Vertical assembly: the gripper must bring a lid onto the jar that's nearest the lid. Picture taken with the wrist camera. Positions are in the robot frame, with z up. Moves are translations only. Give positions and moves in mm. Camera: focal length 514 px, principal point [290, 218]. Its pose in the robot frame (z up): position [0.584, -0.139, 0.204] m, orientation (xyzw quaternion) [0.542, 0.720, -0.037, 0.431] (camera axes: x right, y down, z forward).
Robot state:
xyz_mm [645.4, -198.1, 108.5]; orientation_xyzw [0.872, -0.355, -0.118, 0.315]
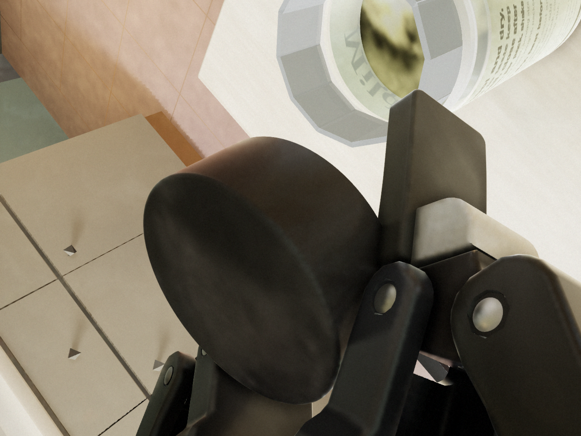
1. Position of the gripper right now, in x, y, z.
[645.4, -198.1, 108.5]
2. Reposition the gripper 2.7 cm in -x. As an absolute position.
[618.4, -198.1, 108.5]
